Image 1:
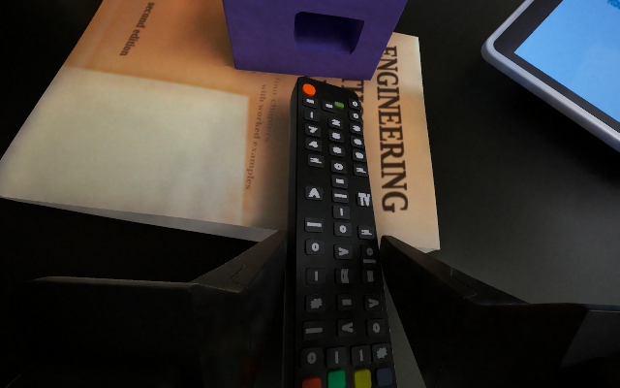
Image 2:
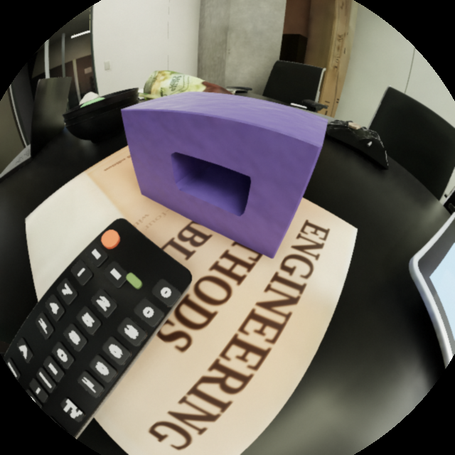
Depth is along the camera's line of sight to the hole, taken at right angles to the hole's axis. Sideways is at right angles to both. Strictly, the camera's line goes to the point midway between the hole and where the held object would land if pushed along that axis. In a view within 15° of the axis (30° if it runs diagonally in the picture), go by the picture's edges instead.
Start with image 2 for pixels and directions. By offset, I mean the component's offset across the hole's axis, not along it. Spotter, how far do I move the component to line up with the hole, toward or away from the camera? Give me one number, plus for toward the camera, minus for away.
+12 mm

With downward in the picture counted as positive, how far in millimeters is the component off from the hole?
+7 mm

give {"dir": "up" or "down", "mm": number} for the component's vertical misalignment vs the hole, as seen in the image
{"dir": "down", "mm": 7}

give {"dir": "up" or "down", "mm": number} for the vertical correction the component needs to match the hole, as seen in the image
{"dir": "up", "mm": 7}
